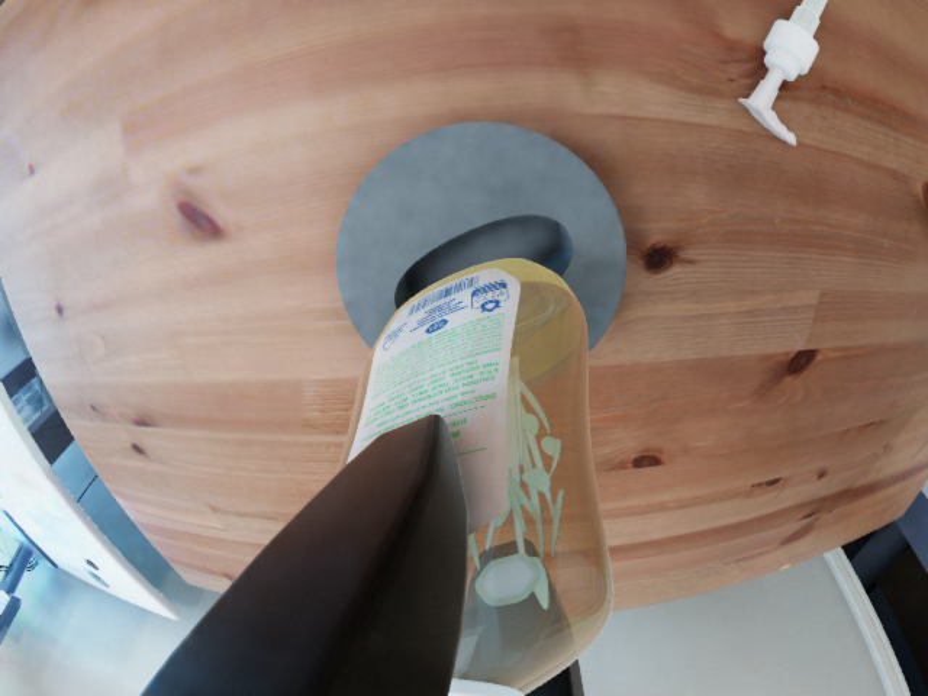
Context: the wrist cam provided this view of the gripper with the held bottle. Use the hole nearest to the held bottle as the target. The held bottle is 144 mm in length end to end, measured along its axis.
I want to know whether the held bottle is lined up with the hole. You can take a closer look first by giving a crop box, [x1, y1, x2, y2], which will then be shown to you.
[270, 120, 720, 570]
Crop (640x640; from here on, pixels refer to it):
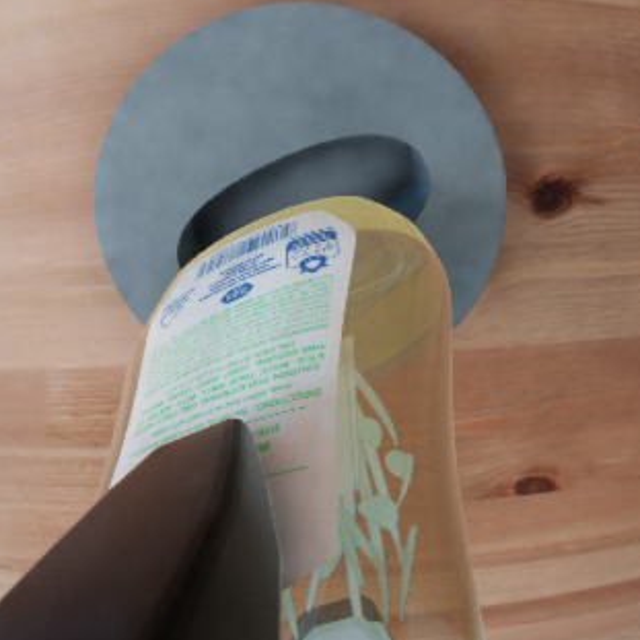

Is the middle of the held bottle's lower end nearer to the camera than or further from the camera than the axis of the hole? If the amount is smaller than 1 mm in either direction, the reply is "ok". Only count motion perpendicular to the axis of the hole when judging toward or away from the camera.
Further

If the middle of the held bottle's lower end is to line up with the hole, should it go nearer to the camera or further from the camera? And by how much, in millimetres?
Nearer, 11 mm

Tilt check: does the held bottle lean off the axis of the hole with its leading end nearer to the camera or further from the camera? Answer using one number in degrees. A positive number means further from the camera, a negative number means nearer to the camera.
-1
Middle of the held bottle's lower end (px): x=285, y=277
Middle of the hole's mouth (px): x=301, y=221
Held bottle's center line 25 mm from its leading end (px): x=282, y=323
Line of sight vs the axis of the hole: 19°
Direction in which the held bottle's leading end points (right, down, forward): [0.04, -0.50, 0.86]
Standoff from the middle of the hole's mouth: 14 mm
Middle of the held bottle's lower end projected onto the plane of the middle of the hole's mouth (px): x=286, y=256
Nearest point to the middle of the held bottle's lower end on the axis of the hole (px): x=301, y=239
